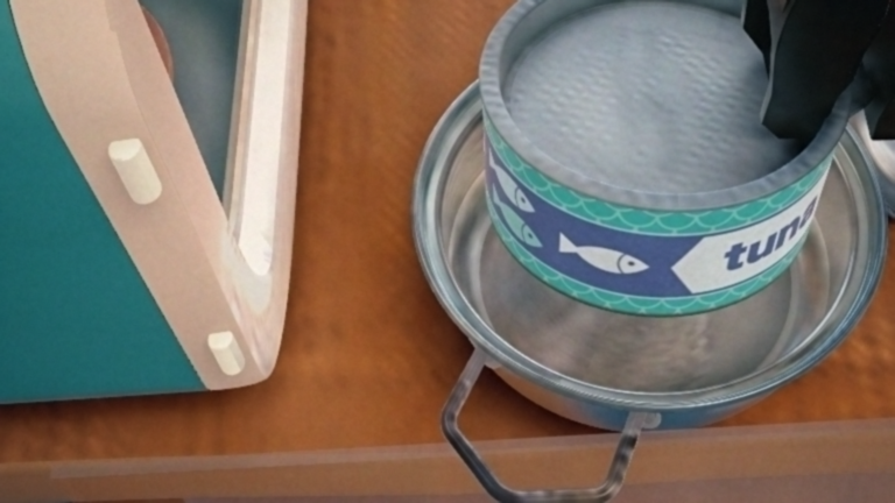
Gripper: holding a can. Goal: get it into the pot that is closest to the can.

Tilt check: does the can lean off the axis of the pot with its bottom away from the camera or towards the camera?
towards

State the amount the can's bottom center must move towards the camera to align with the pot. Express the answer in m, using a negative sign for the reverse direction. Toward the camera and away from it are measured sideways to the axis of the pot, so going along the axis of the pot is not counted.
-0.0083

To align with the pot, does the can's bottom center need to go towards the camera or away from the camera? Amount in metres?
0.0083 m away
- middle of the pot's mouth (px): (644, 195)
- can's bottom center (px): (645, 189)
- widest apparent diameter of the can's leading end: 326 px
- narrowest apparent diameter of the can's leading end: 239 px
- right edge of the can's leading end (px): (812, 211)
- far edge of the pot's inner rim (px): (669, 33)
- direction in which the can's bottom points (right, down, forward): [0.05, 0.62, 0.78]
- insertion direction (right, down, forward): [0.06, 0.55, 0.84]
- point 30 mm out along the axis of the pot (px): (658, 104)
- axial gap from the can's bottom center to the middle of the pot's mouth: 0.0134 m
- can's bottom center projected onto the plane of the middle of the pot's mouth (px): (640, 226)
